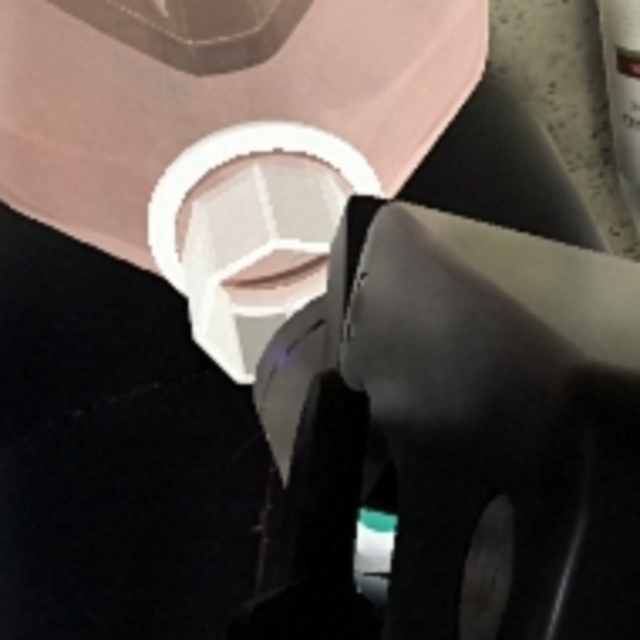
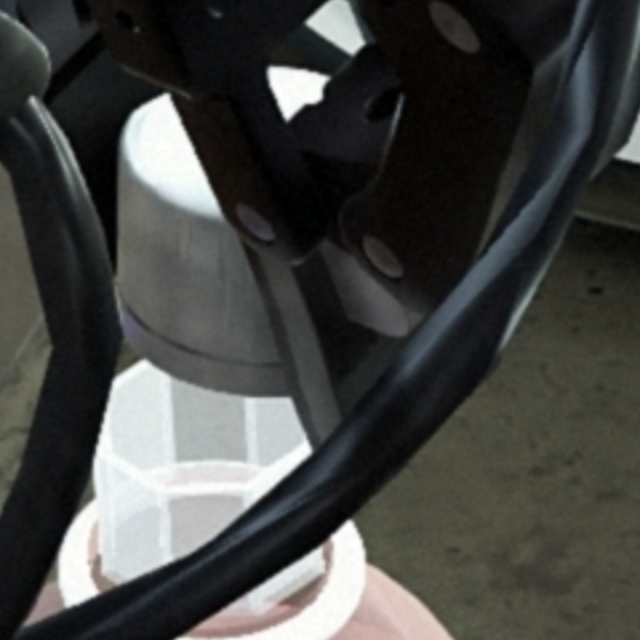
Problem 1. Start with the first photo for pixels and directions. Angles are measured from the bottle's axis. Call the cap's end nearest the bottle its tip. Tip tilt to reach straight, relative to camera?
2.6° away from the camera.

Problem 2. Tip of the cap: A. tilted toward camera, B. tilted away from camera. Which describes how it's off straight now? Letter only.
A

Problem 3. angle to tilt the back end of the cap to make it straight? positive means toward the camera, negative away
+2.6°

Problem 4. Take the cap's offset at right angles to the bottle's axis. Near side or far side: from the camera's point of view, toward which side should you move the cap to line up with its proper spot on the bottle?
Near side

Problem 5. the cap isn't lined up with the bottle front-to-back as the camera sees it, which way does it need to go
forward, toward the camera

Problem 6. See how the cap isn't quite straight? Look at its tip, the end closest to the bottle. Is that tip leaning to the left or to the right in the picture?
Left

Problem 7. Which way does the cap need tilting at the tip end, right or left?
Right

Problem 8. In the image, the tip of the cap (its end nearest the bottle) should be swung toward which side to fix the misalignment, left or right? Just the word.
right

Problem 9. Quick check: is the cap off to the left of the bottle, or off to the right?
It's off to the right.

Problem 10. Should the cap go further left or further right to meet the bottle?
left

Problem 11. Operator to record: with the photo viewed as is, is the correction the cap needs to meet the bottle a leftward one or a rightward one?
Leftward
